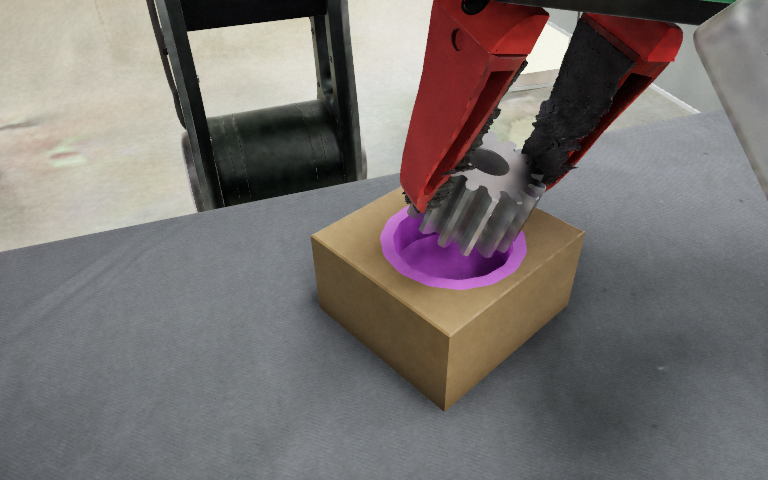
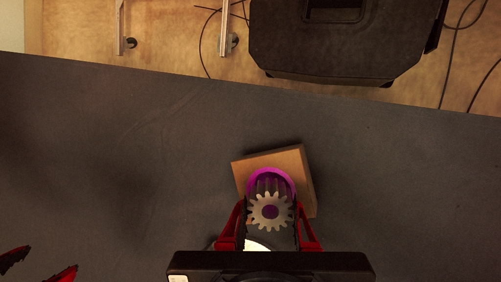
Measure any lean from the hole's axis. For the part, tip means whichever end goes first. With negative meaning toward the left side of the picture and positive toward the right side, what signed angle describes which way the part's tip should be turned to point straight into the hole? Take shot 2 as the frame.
+14.1°
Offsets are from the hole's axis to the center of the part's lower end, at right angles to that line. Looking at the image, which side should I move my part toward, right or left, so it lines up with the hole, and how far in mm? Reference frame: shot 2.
Left, 2.3 mm
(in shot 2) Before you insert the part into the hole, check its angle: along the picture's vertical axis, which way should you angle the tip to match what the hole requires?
Down
